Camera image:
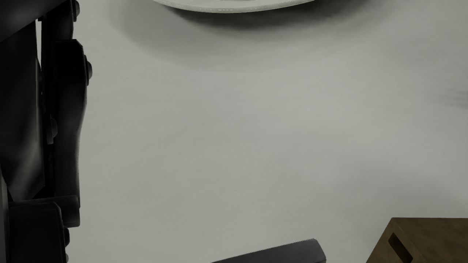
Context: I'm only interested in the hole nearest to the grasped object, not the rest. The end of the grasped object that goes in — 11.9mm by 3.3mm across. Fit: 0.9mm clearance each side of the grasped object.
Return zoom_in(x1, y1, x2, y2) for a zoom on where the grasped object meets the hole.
zoom_in(268, 63, 468, 263)
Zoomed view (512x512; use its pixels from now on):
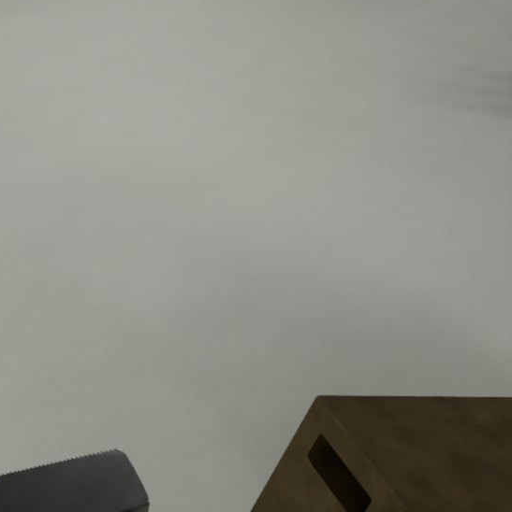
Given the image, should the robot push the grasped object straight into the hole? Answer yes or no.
No. Tilt the grasped object's tail end 13° toward the top of the picture and 16° nearer to the camera, pivoting on its leading end. Roll it 4° anticlockwise, as seen from its tail end. Then slide it straight in.
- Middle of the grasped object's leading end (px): x=136, y=481
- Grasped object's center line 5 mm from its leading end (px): x=101, y=490
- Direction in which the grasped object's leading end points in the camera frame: [0.95, -0.21, 0.22]
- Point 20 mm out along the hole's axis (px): x=226, y=480
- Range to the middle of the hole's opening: 22.7 cm
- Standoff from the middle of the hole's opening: 34.8 mm
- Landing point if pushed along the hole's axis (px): x=337, y=477
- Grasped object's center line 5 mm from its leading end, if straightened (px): x=104, y=482
